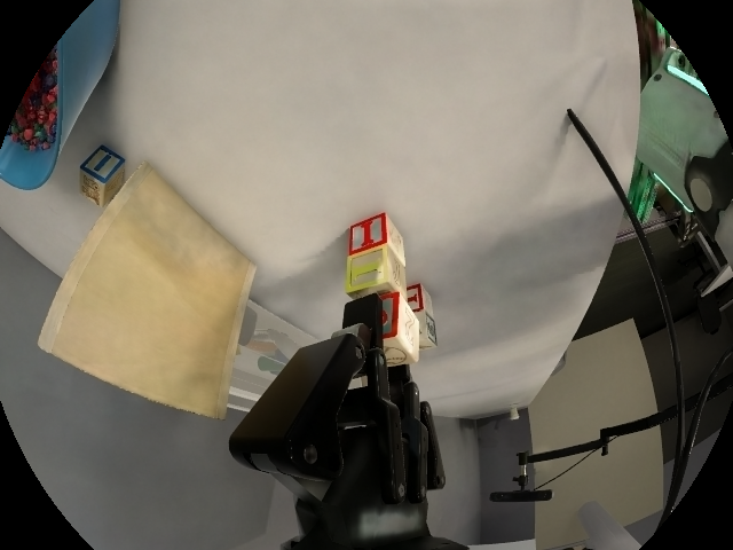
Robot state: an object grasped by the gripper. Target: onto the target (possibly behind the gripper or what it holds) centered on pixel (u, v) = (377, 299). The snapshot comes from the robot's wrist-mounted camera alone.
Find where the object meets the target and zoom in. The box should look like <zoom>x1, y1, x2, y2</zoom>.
<zoom>290, 260, 440, 410</zoom>
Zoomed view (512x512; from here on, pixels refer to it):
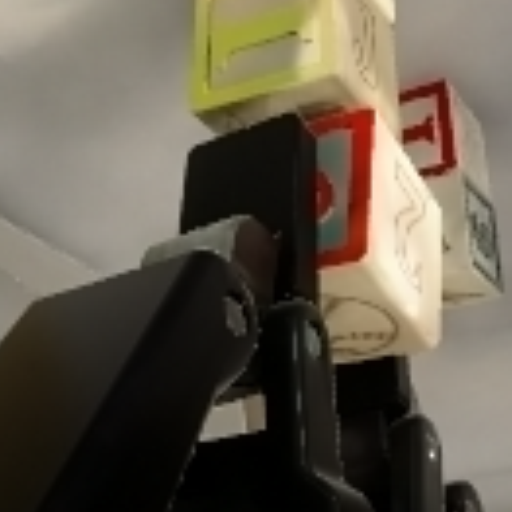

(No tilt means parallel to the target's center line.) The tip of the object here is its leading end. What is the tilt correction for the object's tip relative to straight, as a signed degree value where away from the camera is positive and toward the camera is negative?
-11°

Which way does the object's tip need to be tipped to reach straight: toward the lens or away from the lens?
Toward the lens, by 11°.

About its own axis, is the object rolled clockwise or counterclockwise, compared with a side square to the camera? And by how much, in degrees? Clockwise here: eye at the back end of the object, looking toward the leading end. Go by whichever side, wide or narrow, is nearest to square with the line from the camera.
29 degrees counterclockwise

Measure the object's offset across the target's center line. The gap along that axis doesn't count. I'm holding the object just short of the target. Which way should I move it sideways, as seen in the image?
Left.

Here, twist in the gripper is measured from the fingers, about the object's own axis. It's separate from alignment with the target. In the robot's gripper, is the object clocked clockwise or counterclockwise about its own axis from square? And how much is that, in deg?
1 degree clockwise

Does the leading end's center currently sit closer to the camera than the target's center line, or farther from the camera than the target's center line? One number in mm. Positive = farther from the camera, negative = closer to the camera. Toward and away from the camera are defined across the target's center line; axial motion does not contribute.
0

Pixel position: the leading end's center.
(334, 176)

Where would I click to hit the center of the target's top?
(300, 133)

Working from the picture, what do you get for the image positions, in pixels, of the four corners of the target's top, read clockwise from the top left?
(187, 114), (339, 71), (404, 150), (267, 183)

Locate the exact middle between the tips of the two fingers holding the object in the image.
(299, 196)

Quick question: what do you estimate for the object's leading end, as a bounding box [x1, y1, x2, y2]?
[221, 103, 441, 236]

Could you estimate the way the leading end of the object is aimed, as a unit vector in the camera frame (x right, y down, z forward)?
[0.12, -0.70, 0.71]

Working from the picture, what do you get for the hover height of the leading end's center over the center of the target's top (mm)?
9

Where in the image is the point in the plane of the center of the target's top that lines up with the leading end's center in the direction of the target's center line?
(332, 131)
